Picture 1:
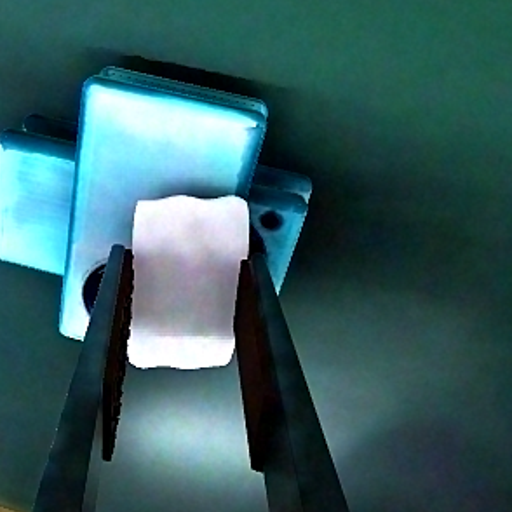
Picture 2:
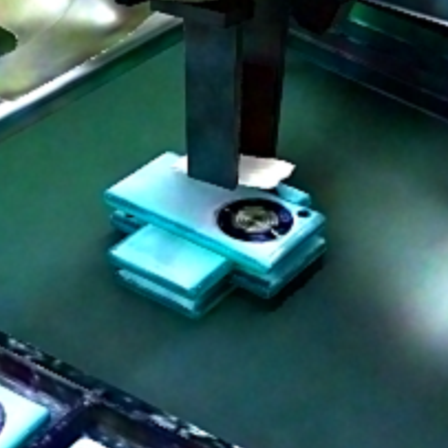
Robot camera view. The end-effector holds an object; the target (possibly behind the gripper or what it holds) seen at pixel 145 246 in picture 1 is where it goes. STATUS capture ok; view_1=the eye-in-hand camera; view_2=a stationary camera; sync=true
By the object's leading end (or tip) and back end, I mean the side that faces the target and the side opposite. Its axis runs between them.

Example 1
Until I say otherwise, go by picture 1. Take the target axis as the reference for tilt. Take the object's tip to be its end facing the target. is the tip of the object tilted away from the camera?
yes
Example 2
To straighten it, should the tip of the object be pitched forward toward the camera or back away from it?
The tip should be pitched forward toward the camera.
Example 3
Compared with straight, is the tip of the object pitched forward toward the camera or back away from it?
The tip is pitched back away from the camera.
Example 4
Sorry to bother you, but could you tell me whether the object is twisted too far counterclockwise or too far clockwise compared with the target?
Counterclockwise
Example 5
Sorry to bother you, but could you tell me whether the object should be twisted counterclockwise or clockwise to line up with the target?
Clockwise
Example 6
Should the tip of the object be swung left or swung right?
It should be swung right.
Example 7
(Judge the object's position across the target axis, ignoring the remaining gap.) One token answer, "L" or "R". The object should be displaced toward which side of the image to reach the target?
L
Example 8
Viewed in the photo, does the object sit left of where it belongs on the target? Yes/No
No
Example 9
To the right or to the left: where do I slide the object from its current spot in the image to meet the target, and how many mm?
To the left, 15.7 mm
